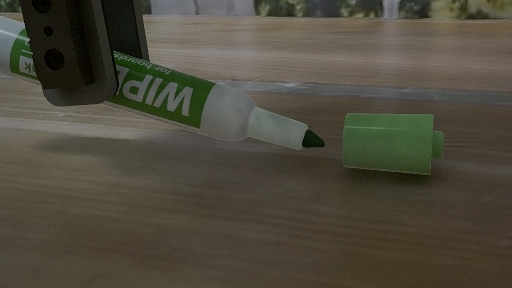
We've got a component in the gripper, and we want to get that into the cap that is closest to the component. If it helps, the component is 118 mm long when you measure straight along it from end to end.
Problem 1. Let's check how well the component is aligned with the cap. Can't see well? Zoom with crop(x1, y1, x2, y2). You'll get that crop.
crop(210, 30, 400, 220)
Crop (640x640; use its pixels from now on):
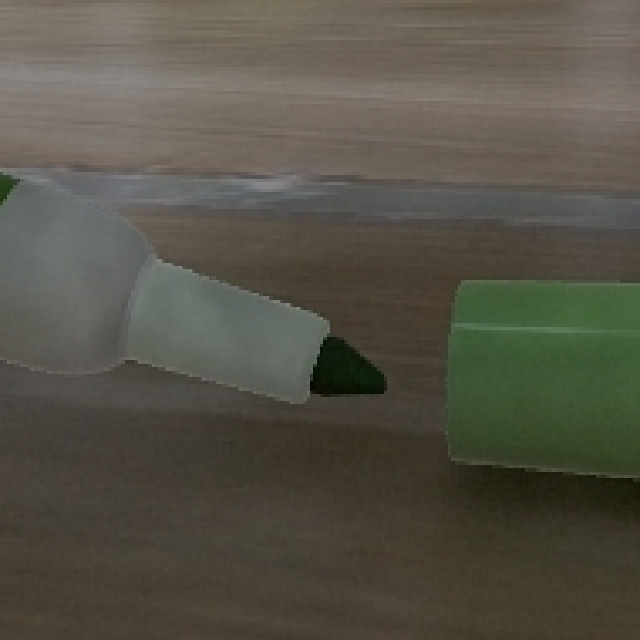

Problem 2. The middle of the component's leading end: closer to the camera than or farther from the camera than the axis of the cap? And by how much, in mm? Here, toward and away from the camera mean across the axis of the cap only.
Can't tell exactly from this view: probably between 4.0 mm closer and 7.0 mm farther. A closer look or another angle would help.

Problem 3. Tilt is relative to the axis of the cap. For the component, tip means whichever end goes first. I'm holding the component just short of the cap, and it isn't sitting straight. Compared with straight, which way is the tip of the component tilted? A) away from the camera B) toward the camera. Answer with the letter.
A

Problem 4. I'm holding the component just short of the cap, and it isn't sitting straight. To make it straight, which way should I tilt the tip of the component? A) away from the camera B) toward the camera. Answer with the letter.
B
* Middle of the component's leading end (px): (388, 386)
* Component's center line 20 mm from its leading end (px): (171, 320)
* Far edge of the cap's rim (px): (467, 371)
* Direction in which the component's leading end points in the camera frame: [0.94, 0.29, -0.17]
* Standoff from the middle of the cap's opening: 6.0 mm
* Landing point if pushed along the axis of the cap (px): (457, 390)
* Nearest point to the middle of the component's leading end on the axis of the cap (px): (388, 367)
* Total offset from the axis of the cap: 1.7 mm
